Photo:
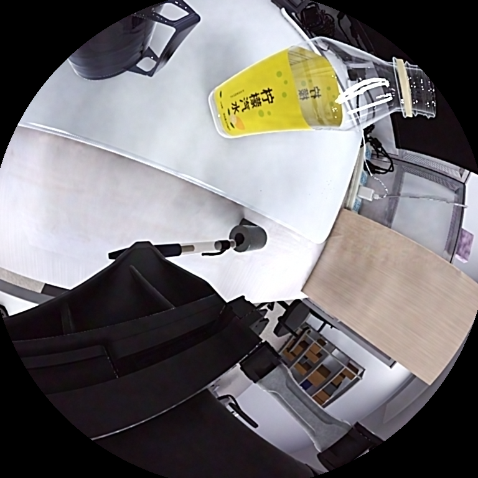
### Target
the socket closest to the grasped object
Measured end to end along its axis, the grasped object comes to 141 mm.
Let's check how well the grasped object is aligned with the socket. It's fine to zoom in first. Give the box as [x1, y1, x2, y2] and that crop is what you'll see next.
[190, 190, 290, 290]
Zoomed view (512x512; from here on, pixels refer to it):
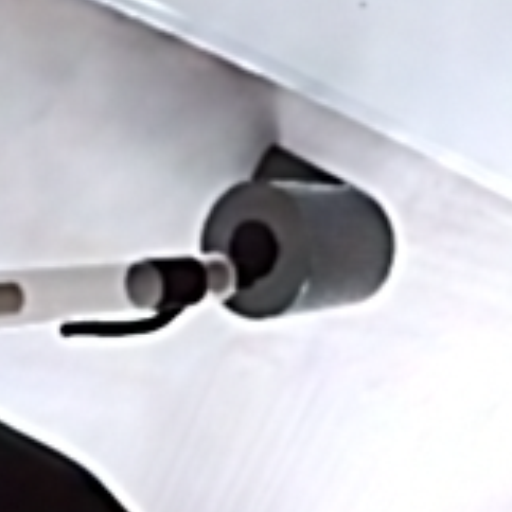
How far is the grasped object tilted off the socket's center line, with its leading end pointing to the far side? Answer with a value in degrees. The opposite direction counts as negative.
-1.2
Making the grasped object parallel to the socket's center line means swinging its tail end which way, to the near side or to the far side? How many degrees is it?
near side, 1.2°
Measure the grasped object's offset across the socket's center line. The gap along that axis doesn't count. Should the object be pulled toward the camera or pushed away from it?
pushed
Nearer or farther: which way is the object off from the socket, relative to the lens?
Nearer
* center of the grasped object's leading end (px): (245,274)
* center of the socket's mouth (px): (252,251)
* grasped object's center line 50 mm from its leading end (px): (84,290)
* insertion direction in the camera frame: [0.59, -0.03, 0.81]
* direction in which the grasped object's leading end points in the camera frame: [0.60, -0.04, 0.80]
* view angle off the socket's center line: 36.0°
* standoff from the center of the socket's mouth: 7.7 mm
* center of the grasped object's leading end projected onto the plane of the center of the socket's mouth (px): (264,273)
